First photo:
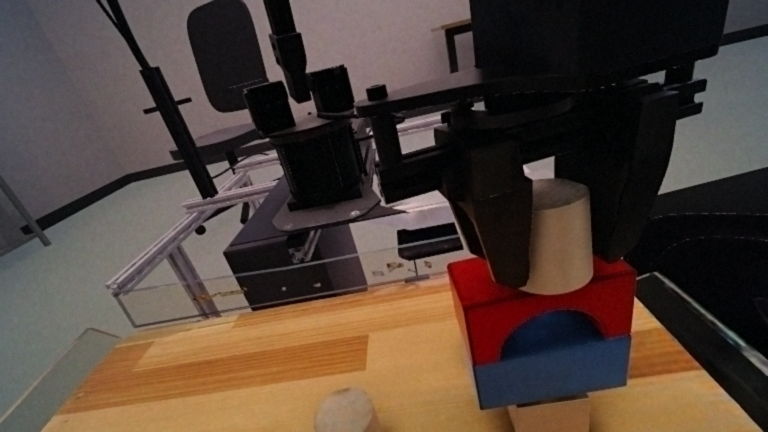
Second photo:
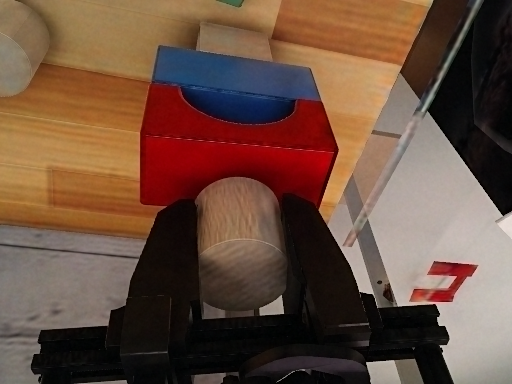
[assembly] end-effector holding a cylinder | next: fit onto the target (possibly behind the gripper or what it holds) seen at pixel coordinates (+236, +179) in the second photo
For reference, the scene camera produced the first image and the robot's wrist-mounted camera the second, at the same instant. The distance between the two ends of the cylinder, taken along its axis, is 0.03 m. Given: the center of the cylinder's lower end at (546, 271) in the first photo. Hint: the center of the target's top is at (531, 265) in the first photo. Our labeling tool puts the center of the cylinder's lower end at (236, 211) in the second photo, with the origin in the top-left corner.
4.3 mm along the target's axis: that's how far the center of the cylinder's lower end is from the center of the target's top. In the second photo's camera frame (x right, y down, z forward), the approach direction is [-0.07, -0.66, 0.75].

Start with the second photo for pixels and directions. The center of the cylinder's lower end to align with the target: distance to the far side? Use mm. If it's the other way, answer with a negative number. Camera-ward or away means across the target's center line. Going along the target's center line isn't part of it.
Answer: -10.2

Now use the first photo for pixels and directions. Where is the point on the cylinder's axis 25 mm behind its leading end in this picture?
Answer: (539, 205)

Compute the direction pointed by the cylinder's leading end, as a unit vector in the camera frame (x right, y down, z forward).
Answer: [0.24, 0.91, 0.34]

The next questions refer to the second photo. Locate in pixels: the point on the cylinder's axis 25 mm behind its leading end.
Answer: (240, 266)

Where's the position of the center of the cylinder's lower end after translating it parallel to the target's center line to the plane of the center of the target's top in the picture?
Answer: (235, 203)

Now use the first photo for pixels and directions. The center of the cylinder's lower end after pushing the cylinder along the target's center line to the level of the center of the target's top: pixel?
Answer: (546, 281)
